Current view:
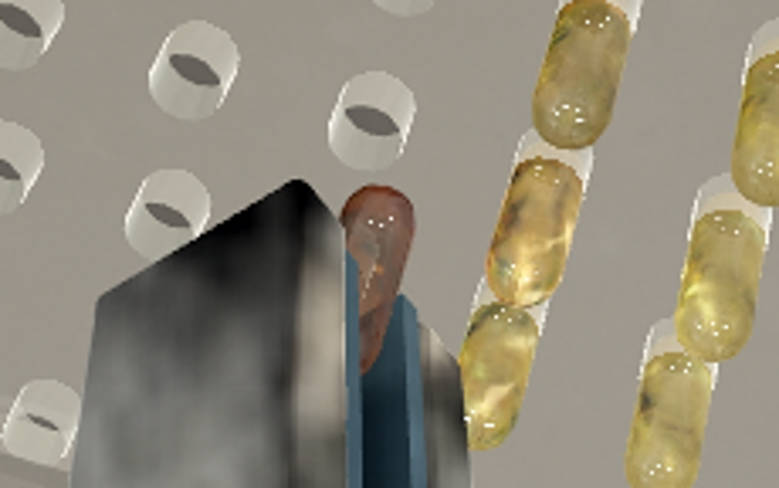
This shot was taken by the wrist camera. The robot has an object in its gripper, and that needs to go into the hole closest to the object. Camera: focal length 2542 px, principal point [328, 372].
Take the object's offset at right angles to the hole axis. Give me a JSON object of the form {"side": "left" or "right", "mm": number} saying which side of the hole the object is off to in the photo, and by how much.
{"side": "right", "mm": 3.2}
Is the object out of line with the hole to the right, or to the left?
right
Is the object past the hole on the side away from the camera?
No
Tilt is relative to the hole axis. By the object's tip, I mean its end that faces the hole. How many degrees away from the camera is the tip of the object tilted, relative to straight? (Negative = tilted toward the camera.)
-9°
